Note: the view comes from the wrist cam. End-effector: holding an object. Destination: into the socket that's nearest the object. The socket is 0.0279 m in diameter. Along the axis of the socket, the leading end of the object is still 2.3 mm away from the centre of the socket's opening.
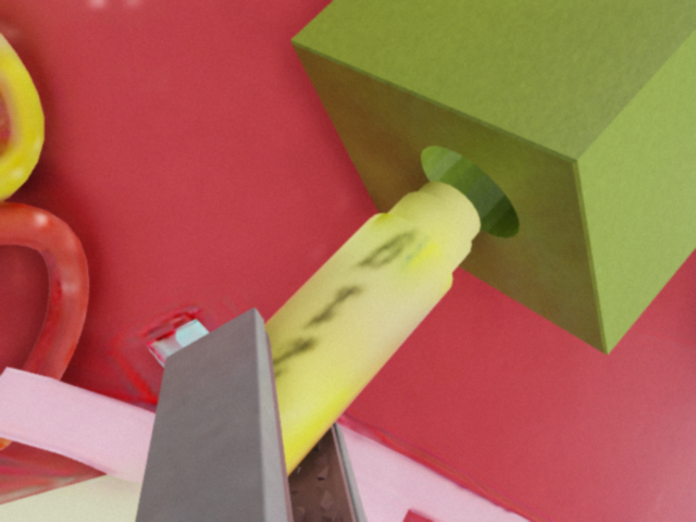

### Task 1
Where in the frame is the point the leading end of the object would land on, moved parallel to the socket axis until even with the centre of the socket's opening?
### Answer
[455, 204]
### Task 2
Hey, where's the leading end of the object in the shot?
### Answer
[449, 210]
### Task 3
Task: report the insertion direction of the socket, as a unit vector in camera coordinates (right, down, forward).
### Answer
[0.68, -0.71, 0.21]
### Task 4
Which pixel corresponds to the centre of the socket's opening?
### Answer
[468, 193]
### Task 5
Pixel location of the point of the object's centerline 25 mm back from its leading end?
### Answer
[385, 279]
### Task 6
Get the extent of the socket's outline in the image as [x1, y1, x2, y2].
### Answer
[420, 145, 519, 238]
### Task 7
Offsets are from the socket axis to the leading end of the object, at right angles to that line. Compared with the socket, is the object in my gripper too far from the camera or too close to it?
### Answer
It's too far from the camera.
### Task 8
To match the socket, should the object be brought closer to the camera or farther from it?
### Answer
Closer
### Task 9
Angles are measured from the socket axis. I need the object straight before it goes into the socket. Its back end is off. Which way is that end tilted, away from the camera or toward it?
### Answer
Toward the camera.
